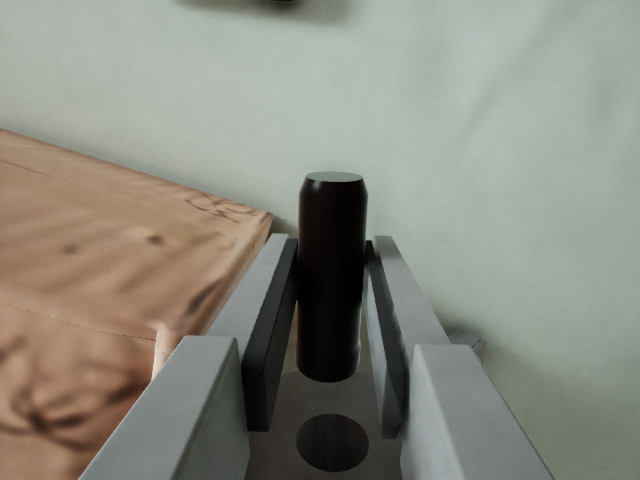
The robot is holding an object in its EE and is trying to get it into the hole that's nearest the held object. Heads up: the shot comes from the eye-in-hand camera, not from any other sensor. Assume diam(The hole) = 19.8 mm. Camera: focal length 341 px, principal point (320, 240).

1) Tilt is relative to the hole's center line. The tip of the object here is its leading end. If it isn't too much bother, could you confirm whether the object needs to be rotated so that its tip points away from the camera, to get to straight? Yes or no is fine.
No
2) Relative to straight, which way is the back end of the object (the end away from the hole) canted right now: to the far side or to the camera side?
Camera side
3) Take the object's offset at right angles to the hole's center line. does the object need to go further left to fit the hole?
no
